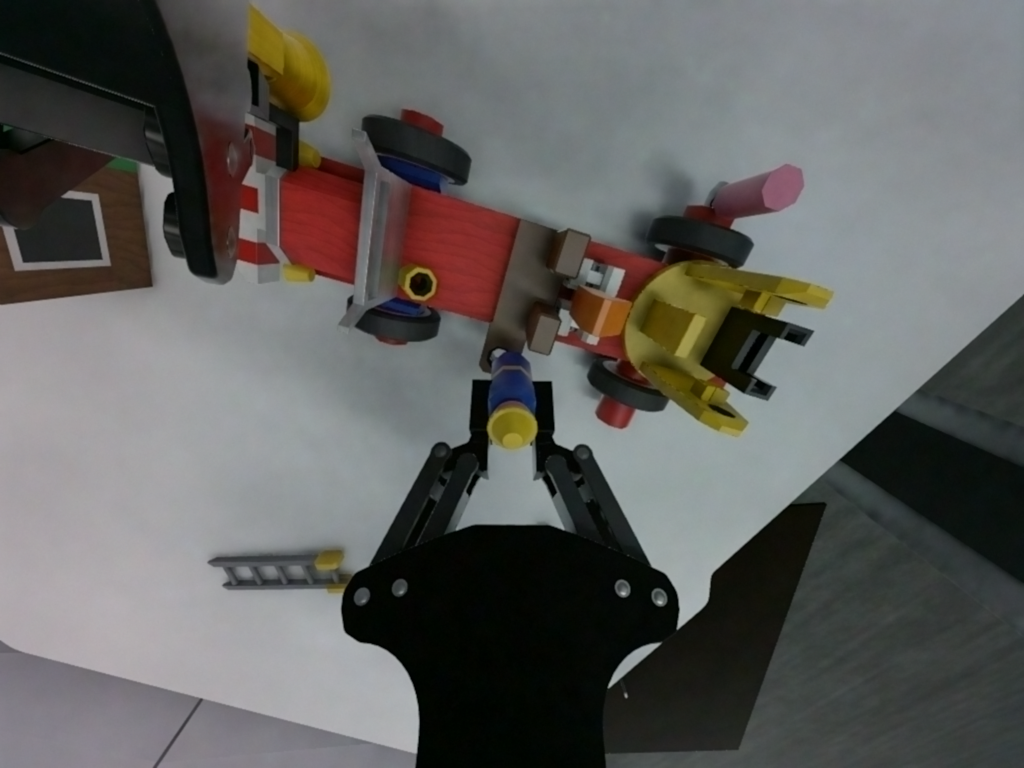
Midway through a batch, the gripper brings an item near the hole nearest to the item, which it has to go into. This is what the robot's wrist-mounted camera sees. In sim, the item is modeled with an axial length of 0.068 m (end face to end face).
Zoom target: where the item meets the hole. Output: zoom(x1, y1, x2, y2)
zoom(450, 310, 550, 410)
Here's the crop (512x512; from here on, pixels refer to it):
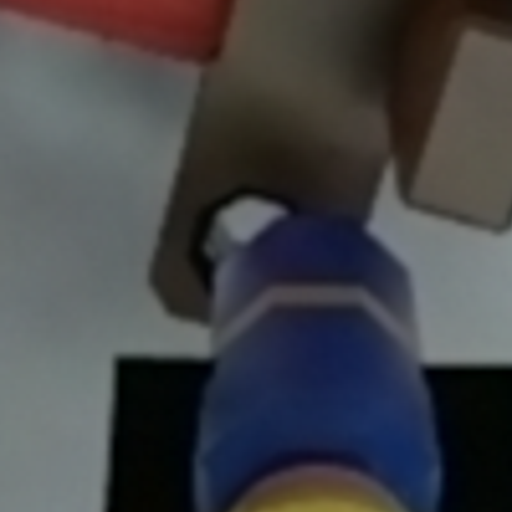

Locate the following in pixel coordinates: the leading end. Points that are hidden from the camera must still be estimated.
x=312, y=233

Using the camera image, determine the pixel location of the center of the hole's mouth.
x=252, y=250

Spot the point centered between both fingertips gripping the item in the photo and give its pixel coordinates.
x=315, y=399

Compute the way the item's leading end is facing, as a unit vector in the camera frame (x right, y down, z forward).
[-0.01, -0.44, 0.90]

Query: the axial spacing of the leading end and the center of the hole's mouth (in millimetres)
4.4

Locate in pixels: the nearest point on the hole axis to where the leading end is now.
x=250, y=265

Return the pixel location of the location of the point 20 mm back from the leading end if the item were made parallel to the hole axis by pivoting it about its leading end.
x=309, y=310

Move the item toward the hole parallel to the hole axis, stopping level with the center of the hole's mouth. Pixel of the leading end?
x=313, y=219

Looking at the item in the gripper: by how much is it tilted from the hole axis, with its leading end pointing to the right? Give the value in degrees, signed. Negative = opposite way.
-1

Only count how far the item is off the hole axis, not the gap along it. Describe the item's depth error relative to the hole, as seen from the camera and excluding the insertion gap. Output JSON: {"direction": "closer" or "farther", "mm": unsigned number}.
{"direction": "closer", "mm": 3.7}

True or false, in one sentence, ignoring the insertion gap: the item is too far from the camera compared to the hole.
False, it is not too far from the camera.

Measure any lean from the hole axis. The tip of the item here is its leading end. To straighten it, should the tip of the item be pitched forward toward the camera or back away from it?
The tip should be pitched back away from the camera.

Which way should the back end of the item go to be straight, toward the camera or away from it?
Toward the camera, by 3°.
